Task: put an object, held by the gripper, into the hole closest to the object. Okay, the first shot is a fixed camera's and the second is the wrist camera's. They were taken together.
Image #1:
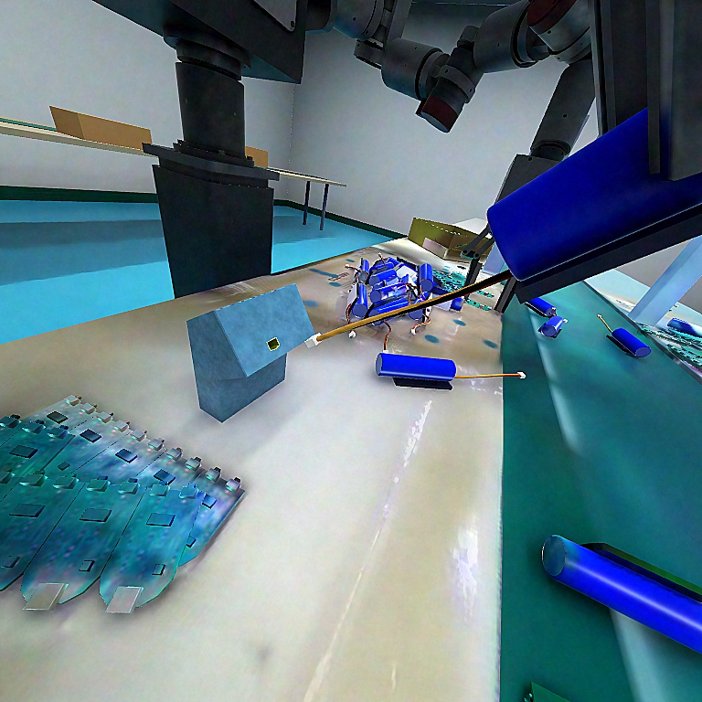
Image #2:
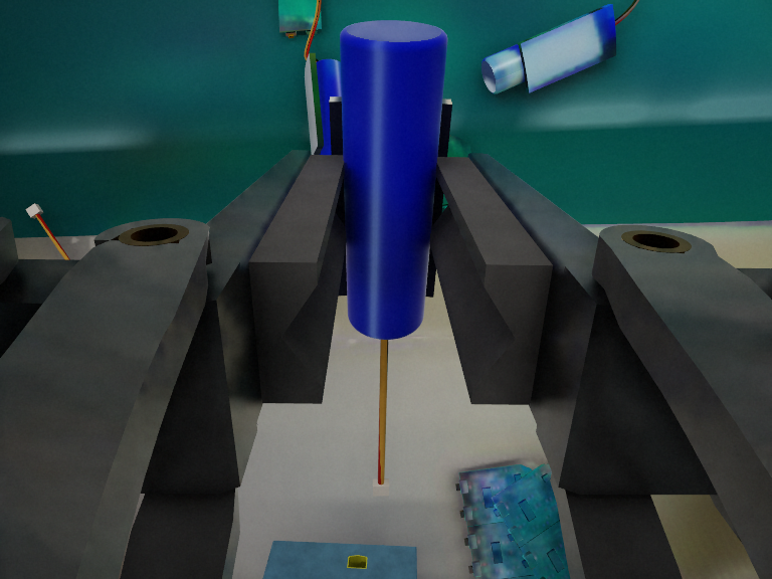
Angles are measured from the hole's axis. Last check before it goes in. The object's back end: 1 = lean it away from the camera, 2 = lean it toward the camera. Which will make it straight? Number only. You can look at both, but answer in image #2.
1
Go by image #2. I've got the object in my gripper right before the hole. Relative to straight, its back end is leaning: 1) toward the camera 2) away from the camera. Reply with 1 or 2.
1
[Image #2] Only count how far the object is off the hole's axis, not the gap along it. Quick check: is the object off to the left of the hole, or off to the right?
It's off to the right.
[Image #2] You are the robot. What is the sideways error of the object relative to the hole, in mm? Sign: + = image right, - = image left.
+8.2 mm
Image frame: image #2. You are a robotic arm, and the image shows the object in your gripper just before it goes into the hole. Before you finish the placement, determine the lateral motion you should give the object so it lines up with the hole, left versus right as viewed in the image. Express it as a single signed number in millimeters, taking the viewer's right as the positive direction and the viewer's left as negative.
-8.2 mm
